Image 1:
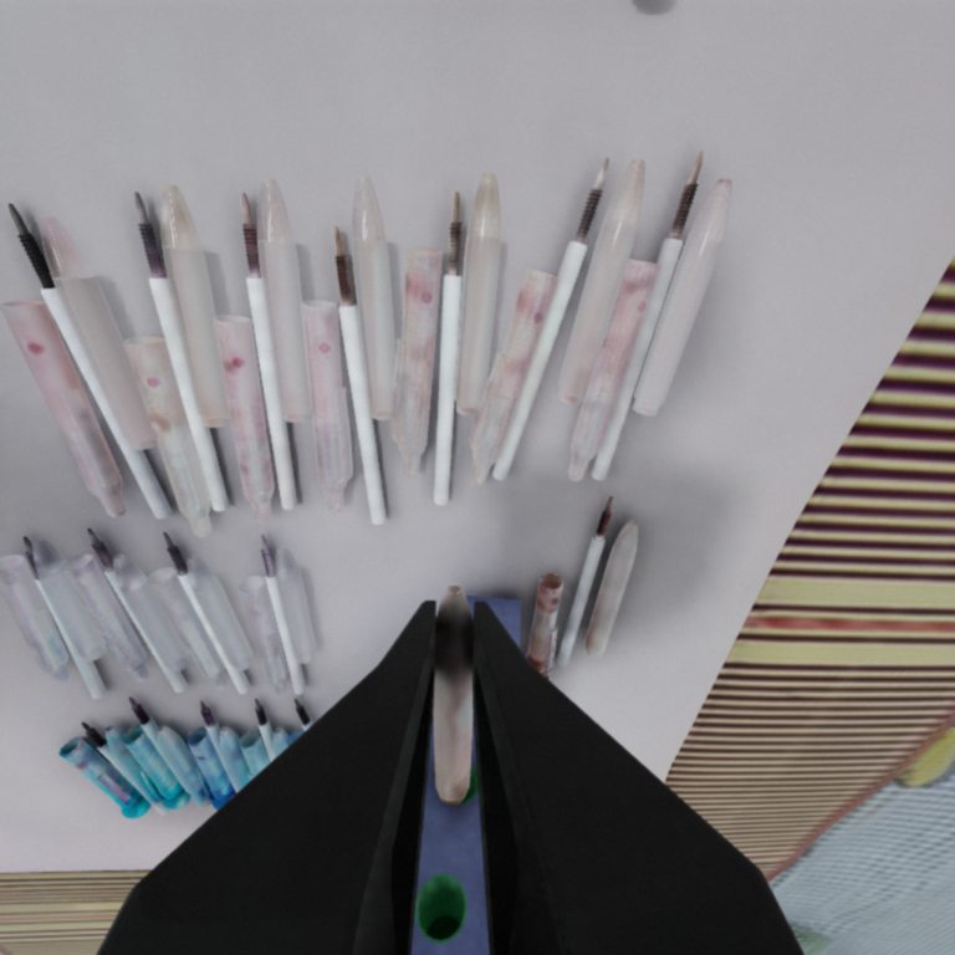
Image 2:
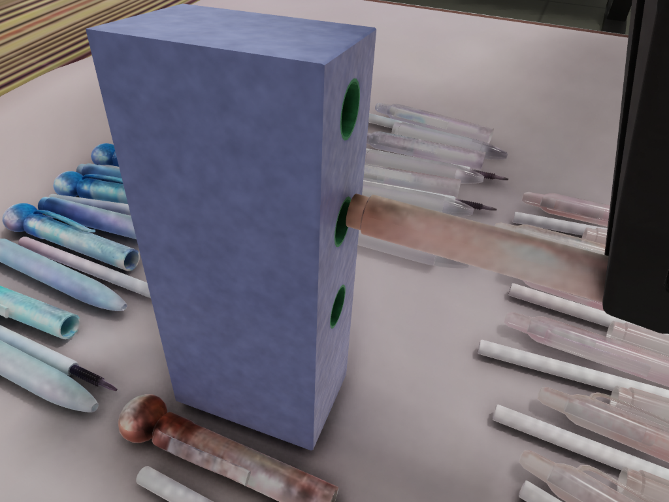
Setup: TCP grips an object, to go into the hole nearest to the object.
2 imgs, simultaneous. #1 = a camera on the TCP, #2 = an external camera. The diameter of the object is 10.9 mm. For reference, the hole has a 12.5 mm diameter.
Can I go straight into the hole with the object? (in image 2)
No. Swing the object's rear end 2° toward the top of the picture, pivoting on its leading end. Shift the object 4 mm toward the bottom of the picture and 1 mm further from the camera. Then push it straight in.
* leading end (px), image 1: [452, 789]
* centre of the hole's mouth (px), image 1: [458, 781]
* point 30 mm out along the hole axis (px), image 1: [457, 730]
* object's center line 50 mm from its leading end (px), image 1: [453, 690]
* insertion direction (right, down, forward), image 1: [-0.01, 0.86, 0.52]
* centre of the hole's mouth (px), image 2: [343, 222]
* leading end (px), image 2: [352, 210]
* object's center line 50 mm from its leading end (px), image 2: [545, 263]
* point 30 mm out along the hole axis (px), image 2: [454, 248]
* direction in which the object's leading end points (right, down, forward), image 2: [-0.93, -0.28, 0.25]
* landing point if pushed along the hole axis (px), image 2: [345, 208]
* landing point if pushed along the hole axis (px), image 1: [452, 791]
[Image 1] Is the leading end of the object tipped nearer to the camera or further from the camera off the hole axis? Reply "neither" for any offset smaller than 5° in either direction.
neither
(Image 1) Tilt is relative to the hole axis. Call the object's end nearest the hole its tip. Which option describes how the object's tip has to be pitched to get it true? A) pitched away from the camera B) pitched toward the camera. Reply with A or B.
A
